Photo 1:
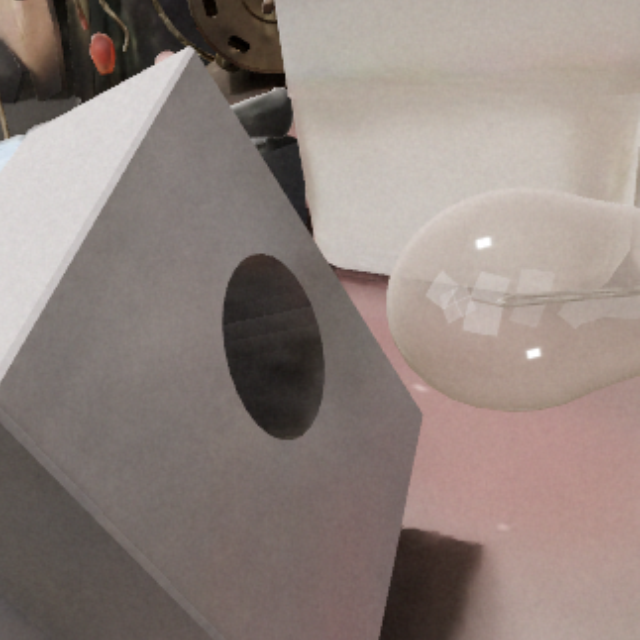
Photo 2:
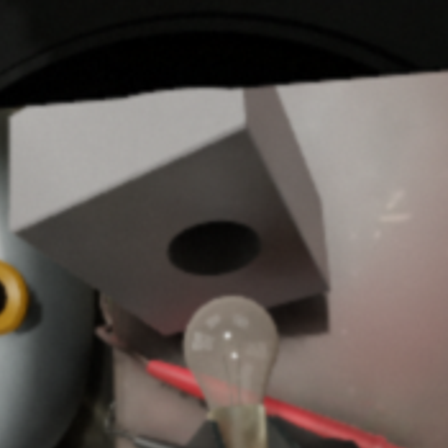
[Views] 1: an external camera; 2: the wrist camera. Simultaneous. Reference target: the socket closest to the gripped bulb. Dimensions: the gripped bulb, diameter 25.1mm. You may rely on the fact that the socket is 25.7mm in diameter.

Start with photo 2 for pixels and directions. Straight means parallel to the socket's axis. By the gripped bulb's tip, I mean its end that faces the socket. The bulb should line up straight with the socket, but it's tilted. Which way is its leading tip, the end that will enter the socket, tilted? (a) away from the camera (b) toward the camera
b
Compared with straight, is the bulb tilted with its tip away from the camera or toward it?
It's tilted with its tip toward the camera.
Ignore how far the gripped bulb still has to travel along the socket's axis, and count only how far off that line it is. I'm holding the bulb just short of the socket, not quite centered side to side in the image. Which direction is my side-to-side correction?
Leftward.
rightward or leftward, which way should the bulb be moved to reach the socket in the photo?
leftward
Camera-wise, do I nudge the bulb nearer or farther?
farther
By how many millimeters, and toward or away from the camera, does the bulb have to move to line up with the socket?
1 mm away from the camera.
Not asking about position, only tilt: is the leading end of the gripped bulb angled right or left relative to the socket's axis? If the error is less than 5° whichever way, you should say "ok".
ok
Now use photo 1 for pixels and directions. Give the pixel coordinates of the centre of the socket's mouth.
(277,345)
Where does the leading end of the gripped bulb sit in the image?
(391,309)
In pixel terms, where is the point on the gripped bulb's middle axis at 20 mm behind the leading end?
(590,294)
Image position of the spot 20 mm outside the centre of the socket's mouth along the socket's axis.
(431,317)
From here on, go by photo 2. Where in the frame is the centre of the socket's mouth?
(214,250)
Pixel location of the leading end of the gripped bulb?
(226,299)
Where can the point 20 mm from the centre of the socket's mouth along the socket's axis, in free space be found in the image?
(219,319)
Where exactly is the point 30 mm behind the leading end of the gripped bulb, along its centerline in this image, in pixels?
(236,411)
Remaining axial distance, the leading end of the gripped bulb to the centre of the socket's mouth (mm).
15 mm
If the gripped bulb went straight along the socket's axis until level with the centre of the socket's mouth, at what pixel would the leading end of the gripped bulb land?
(222,247)
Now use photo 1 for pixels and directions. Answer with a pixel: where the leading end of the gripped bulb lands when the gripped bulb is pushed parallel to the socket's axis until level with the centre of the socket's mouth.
(281,331)
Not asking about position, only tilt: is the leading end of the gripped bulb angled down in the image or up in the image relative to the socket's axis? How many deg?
Up, 7°
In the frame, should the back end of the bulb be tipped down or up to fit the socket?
up
